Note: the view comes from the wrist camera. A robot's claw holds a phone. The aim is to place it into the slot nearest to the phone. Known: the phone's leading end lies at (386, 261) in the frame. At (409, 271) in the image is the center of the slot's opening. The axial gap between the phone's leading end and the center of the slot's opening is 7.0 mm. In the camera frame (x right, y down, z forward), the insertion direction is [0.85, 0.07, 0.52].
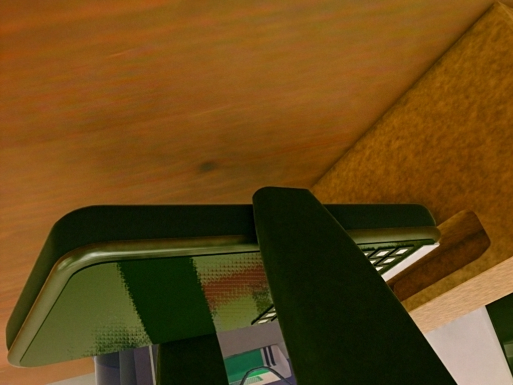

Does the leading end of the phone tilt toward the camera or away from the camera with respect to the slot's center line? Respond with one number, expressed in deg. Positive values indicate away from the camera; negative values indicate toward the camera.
-1

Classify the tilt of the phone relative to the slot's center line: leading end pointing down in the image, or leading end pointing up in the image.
Up

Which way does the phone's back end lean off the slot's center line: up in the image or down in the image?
Down

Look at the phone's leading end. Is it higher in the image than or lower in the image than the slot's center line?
Higher

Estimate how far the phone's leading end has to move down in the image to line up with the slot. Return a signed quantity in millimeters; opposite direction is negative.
3

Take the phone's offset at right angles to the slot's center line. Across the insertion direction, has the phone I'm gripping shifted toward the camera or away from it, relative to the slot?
It has shifted away from the camera.

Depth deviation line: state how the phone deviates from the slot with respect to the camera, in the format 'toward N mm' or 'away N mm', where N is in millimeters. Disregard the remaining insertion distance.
away 3 mm
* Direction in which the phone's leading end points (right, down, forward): [0.86, -0.01, 0.51]
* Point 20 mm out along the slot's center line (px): (363, 271)
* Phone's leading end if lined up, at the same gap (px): (394, 271)
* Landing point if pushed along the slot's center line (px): (401, 261)
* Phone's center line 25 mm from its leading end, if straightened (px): (325, 261)
